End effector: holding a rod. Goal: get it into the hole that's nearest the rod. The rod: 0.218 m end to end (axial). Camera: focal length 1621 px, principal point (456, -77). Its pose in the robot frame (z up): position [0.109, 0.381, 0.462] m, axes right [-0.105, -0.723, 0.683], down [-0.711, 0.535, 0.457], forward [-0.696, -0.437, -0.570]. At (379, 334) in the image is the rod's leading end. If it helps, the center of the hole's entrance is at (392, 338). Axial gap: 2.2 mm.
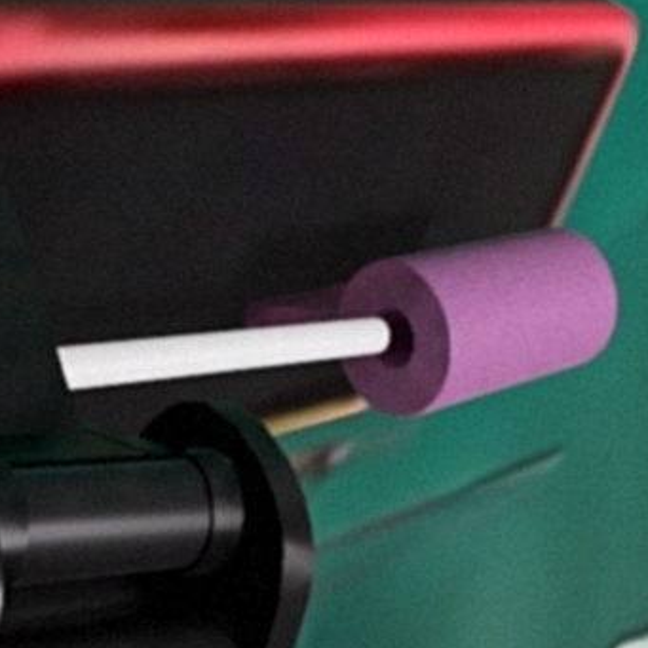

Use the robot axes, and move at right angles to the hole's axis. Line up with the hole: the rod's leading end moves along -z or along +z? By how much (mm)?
+z, 0.8 mm
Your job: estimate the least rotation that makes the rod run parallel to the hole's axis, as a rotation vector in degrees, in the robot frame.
[2, -2, 5]
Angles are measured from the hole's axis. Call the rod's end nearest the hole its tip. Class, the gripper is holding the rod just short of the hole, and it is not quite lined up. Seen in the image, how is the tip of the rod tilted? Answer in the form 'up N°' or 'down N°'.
down 5°
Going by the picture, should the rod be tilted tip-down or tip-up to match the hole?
tip-up
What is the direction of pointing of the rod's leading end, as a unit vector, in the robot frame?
[-0.69, -0.72, 0.05]
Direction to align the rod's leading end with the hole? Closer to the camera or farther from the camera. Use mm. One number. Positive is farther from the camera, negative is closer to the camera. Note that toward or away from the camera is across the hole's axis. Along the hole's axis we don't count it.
-0.2
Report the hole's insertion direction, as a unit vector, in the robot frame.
[-0.63, -0.78, 0.00]
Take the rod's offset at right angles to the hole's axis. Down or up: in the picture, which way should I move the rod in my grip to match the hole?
down
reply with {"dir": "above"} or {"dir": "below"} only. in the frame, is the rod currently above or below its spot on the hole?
{"dir": "above"}
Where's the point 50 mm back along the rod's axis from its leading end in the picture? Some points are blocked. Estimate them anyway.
(98, 364)
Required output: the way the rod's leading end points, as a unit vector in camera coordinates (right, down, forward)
[0.63, 0.12, 0.77]
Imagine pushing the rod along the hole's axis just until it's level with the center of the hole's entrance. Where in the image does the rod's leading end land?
(389, 332)
